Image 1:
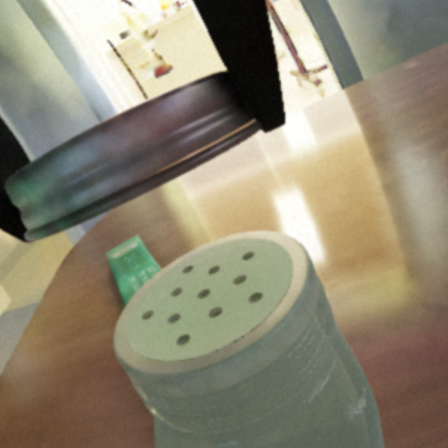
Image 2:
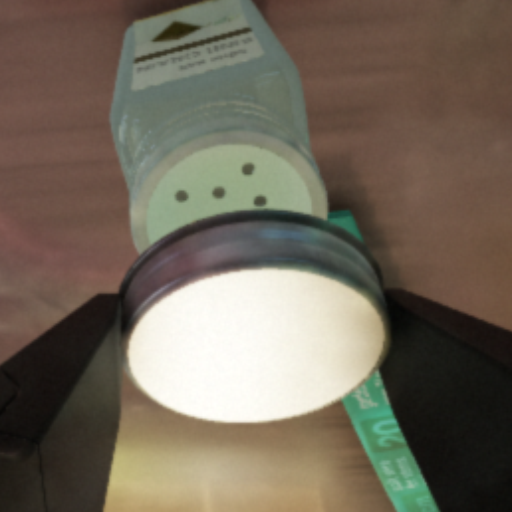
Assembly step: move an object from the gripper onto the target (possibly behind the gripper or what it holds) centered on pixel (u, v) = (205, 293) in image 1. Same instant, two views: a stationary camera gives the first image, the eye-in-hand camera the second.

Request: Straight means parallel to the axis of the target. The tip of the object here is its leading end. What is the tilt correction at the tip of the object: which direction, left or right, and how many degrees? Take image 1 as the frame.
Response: Right, 5°
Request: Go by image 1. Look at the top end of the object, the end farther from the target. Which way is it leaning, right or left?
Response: Right
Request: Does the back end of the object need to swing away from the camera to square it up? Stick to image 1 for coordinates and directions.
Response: No
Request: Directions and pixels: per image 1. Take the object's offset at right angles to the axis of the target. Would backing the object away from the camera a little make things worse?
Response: Yes
